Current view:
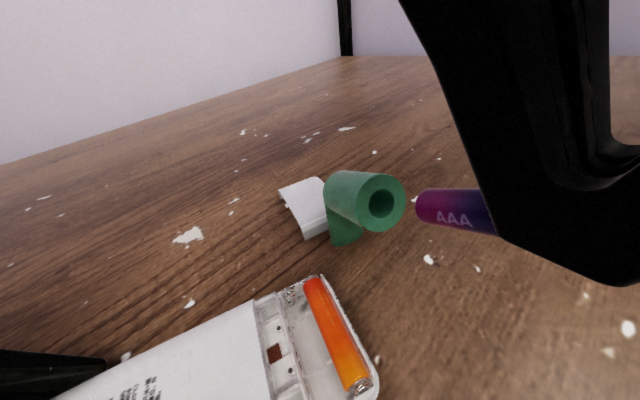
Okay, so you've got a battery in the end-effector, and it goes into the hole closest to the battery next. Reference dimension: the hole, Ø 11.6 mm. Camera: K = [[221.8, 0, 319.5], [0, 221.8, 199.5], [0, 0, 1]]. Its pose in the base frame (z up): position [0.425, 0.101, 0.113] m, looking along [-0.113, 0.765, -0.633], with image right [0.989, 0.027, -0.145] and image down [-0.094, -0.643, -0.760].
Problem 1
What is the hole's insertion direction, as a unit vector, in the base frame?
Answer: [-0.40, 0.81, -0.42]

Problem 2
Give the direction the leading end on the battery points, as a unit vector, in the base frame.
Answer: [-0.45, 0.74, -0.50]

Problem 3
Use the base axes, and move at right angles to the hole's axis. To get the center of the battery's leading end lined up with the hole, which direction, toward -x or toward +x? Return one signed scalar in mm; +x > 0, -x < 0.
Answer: 0

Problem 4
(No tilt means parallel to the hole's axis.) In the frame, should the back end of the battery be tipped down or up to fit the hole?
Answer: down

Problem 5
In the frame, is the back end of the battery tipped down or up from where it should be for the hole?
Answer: up

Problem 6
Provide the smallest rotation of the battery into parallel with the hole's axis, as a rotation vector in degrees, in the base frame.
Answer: [6, 1, -4]

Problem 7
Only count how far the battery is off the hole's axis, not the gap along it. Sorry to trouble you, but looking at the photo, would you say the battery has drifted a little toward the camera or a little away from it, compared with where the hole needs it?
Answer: toward
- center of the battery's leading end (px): [427, 206]
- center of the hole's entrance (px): [381, 203]
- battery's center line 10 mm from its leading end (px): [459, 208]
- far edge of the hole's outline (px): [393, 207]
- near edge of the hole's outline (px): [369, 200]
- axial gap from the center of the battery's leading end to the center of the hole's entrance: 23 mm
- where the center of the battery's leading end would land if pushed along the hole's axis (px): [382, 194]
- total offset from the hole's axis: 4 mm
